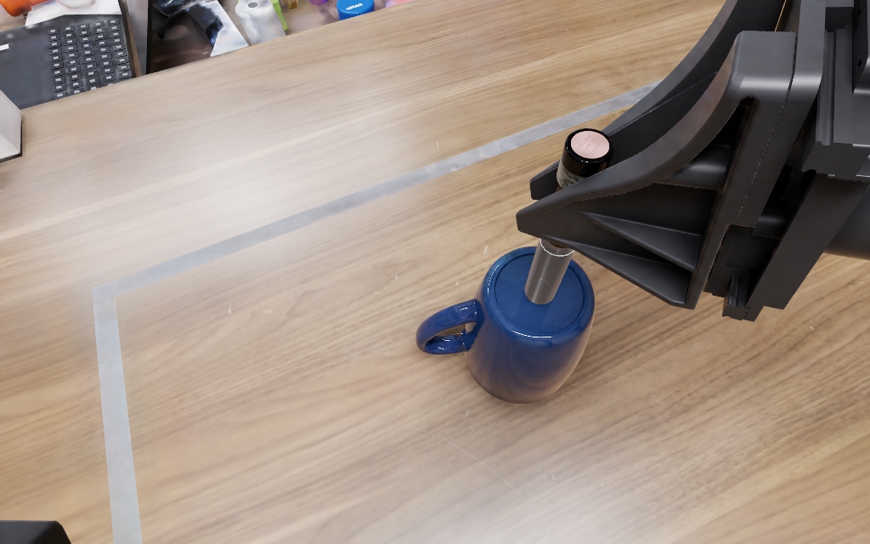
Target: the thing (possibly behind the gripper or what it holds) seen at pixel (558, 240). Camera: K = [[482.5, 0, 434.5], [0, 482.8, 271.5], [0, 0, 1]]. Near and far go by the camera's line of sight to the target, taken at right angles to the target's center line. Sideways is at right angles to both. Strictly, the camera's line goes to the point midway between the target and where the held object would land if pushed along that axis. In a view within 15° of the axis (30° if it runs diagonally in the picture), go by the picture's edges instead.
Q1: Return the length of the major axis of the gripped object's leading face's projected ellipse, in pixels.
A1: 33

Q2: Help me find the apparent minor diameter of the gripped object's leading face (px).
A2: 26

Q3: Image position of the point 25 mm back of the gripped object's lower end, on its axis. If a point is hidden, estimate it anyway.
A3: (571, 203)

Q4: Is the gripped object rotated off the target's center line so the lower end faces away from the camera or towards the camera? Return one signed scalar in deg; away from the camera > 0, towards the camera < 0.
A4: 0

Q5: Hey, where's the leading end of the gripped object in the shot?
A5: (561, 235)

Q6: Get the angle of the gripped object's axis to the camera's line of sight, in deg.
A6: 36

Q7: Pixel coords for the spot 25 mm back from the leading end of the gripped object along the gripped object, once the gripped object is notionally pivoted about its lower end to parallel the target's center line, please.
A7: (573, 204)

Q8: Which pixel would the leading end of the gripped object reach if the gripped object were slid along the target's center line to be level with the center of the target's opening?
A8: (558, 243)

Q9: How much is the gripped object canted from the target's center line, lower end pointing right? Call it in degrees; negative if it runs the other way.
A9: 2

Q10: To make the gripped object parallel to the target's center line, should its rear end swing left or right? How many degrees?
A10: 2 degrees right

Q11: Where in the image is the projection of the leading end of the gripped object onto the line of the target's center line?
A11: (561, 231)

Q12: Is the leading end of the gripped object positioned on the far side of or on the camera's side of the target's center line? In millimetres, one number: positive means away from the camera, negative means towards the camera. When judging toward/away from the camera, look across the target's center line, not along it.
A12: -2.1
